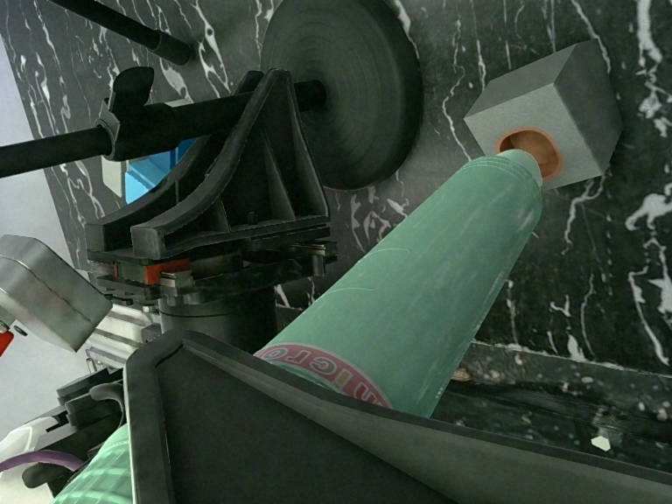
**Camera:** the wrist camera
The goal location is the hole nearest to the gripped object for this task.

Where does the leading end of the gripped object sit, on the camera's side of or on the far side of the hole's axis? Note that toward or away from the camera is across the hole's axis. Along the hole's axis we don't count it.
camera's side
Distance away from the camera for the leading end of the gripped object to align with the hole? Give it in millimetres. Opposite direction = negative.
2
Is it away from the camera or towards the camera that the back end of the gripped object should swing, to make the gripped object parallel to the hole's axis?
away
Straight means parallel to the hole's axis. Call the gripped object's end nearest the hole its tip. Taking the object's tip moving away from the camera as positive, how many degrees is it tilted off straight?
18°
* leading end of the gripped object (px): (518, 170)
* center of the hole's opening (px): (528, 155)
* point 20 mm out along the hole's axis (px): (512, 184)
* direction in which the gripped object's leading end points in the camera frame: [0.44, -0.38, 0.81]
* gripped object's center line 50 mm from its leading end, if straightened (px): (472, 253)
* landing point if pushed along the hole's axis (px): (528, 151)
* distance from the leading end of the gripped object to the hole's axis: 2 mm
